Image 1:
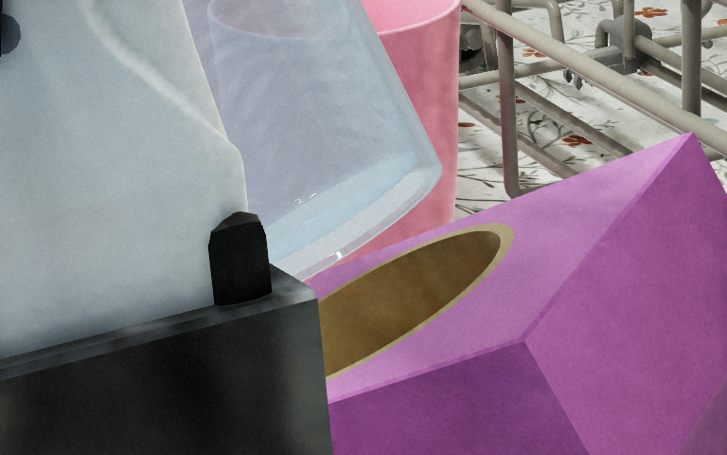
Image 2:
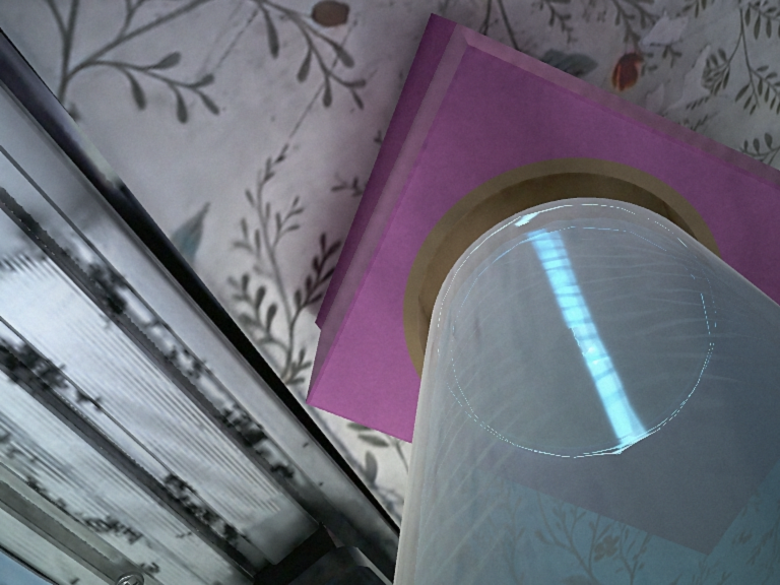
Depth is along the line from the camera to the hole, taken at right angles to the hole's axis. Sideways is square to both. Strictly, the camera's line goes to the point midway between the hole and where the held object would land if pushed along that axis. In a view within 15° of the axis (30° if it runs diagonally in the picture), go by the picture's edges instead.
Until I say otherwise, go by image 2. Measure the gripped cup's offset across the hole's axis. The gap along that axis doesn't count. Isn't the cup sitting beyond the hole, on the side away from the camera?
No
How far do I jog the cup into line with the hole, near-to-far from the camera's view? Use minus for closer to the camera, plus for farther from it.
+4 mm
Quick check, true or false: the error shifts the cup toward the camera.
True
